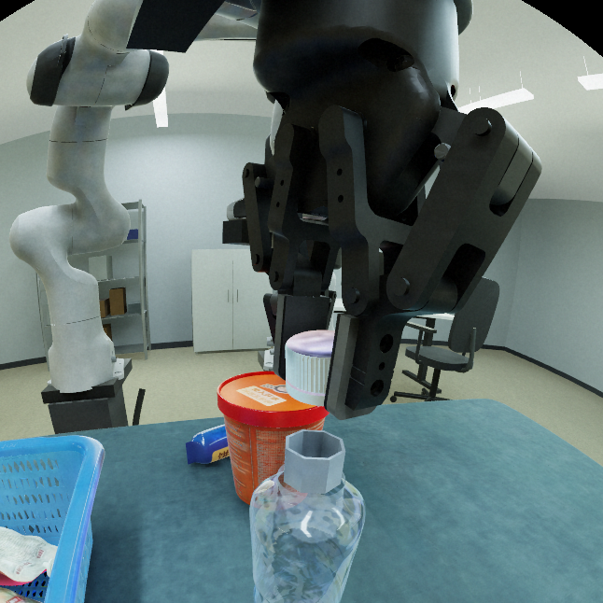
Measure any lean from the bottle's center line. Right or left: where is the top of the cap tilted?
left
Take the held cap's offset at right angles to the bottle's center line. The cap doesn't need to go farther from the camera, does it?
No, it doesn't.
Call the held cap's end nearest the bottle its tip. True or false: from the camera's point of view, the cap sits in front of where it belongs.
False
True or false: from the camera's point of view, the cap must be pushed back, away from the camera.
False
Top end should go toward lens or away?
away
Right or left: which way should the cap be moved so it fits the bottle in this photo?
left
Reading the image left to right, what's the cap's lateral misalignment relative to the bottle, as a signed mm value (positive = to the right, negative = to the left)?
+1.8 mm
